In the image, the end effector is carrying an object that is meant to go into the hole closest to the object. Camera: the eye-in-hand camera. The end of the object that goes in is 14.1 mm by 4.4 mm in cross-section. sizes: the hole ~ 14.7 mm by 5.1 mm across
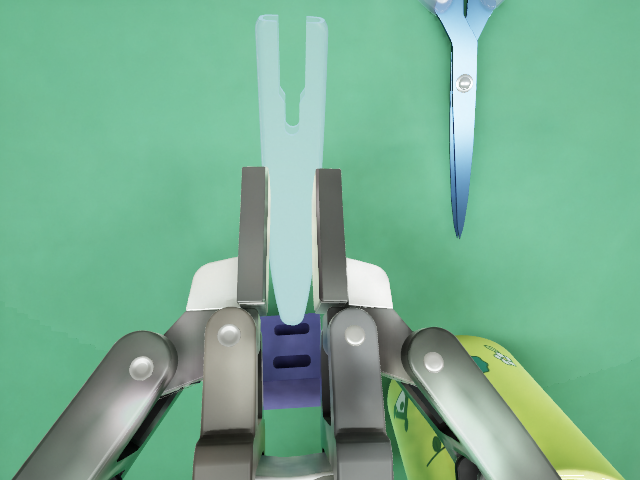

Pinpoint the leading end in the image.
(292, 323)
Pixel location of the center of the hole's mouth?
(291, 329)
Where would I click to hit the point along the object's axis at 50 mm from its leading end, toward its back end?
(292, 234)
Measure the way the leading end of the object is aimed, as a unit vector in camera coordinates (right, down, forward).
[-0.05, 0.74, 0.67]
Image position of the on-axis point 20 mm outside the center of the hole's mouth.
(286, 302)
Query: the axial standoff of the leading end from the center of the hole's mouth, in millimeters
1 mm
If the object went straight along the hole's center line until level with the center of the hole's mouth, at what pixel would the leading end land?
(292, 324)
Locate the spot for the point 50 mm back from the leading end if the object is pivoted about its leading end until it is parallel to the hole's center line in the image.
(277, 243)
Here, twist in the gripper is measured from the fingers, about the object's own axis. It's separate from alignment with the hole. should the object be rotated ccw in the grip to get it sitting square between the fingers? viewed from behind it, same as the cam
yes
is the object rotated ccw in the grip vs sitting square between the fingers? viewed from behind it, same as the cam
no
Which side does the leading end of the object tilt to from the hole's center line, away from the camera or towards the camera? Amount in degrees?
Towards, 4°
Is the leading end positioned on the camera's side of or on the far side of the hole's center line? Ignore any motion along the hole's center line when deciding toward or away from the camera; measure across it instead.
Far side
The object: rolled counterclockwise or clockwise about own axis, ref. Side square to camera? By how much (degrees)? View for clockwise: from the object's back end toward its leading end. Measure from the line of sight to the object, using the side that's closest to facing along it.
Clockwise, 2°
